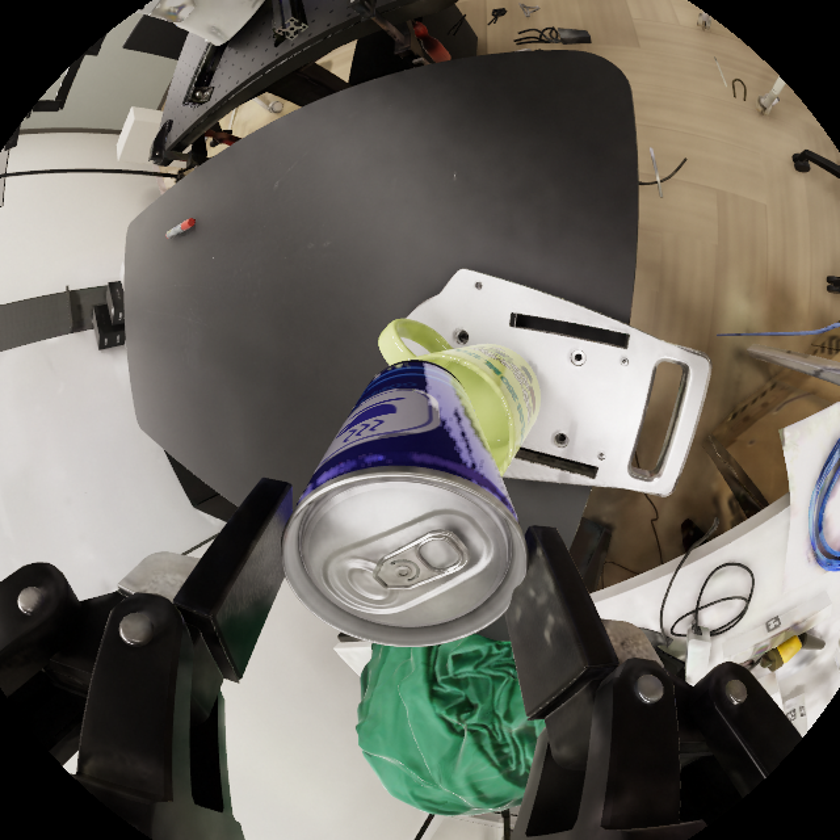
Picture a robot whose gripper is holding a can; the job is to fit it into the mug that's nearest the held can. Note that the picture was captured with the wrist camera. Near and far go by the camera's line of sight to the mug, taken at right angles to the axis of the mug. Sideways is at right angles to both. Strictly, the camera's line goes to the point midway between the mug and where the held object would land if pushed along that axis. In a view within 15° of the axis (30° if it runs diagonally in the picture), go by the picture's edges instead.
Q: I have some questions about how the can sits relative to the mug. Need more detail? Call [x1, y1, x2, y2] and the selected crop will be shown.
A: [140, 200, 650, 710]
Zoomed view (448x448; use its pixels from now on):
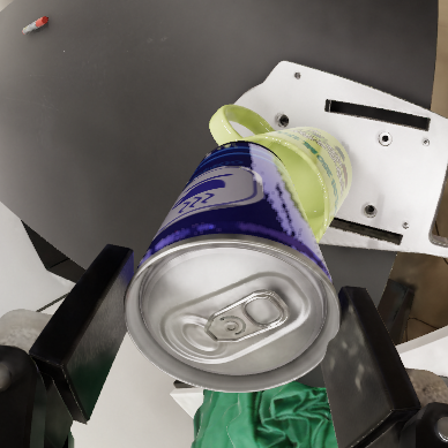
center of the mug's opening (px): (262, 203)
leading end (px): (241, 187)
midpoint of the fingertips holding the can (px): (235, 292)
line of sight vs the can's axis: 19 degrees
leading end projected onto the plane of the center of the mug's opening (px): (263, 176)
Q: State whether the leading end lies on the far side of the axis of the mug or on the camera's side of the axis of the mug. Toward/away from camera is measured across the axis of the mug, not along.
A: camera's side
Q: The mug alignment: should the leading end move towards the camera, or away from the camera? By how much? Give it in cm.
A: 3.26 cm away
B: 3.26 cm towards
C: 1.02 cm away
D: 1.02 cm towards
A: C
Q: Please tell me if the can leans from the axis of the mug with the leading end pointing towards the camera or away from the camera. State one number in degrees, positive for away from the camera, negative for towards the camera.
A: 21
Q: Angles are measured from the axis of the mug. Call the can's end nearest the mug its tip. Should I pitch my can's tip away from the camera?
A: No.
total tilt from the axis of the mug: 28 degrees
